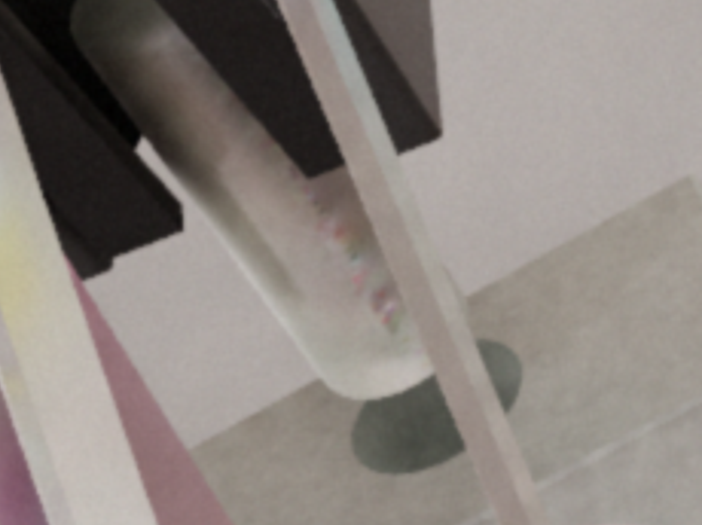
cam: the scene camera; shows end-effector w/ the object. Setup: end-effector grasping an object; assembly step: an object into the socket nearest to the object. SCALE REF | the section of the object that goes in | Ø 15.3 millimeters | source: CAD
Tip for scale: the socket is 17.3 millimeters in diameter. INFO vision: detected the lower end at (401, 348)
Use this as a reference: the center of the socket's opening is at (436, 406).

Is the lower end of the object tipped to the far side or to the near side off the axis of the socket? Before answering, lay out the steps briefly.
If it were straight, the object would be seen about 57° from end-on
It's seen about 53° from end-on
Its back end leans 57 - 53 = 4° to the near side, so its lower end points to the far side
Answer: Far side

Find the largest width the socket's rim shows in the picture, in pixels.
191

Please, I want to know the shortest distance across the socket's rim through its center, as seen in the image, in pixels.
104

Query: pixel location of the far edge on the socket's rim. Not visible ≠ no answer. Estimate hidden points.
(408, 362)

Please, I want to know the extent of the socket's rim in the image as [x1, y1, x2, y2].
[351, 340, 522, 474]

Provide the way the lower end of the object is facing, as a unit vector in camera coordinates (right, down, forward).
[0.50, 0.64, 0.59]

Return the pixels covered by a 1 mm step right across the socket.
11.0

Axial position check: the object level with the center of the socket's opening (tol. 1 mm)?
No

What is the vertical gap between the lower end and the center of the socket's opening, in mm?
7.5

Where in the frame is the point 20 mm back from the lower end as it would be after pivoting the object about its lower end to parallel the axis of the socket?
(298, 187)

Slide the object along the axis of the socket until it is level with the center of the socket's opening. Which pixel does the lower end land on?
(438, 406)
